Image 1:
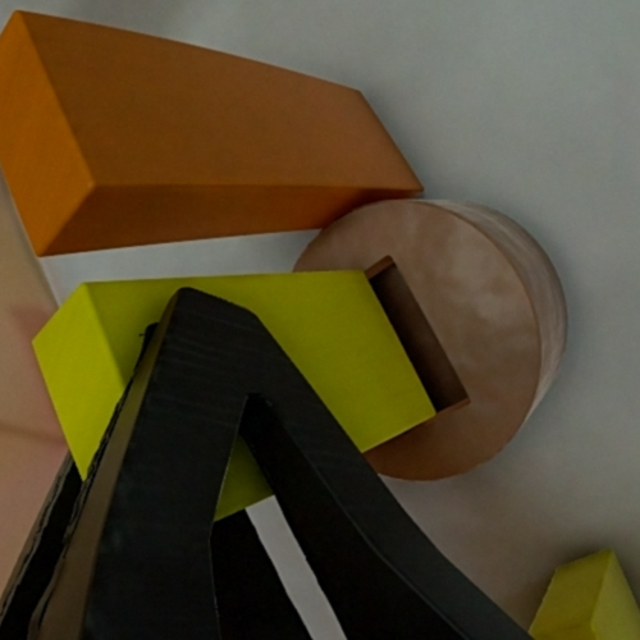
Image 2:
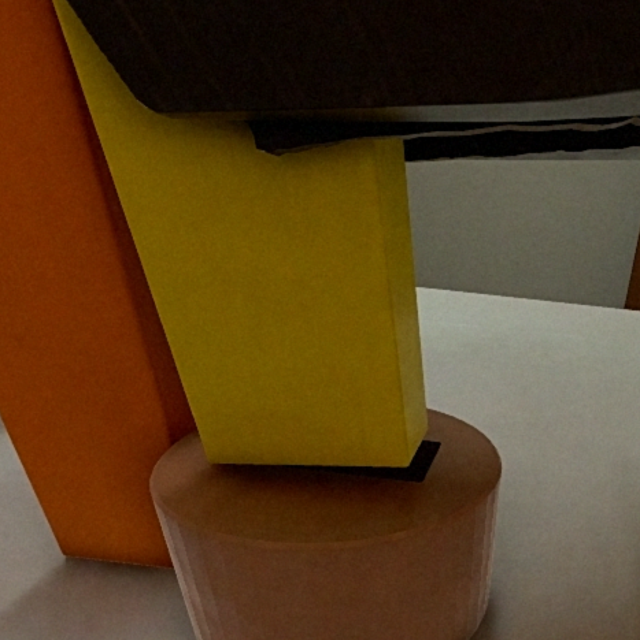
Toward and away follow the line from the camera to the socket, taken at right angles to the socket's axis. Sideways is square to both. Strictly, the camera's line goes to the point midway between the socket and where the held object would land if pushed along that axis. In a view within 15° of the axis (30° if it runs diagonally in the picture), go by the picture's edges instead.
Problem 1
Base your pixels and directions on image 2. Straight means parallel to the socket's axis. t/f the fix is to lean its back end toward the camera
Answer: true

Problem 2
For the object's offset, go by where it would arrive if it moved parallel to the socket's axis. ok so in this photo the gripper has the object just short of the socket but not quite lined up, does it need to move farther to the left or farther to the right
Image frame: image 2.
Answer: farther to the right

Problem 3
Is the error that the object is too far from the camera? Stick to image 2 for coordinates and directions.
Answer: No

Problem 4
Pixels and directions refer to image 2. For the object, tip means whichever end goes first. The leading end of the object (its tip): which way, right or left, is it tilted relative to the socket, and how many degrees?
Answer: Right, 5°

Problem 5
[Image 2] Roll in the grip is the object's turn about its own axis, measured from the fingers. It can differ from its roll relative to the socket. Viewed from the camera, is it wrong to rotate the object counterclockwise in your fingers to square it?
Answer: No
